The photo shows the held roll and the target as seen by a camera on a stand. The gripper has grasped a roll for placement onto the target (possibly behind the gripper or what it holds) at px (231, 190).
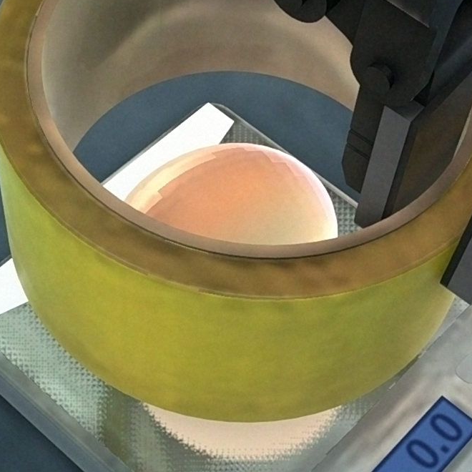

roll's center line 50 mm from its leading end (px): [257, 67]
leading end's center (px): [237, 211]
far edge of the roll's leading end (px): [260, 40]

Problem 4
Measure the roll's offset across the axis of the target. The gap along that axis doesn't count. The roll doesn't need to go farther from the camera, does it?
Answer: Yes, it does.

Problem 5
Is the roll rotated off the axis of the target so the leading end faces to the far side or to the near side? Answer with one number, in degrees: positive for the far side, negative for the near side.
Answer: 0.9

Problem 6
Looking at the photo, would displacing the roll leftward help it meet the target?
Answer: Yes
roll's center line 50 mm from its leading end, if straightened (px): [258, 64]

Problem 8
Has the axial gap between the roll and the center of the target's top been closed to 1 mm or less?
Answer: yes
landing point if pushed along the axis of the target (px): [237, 213]
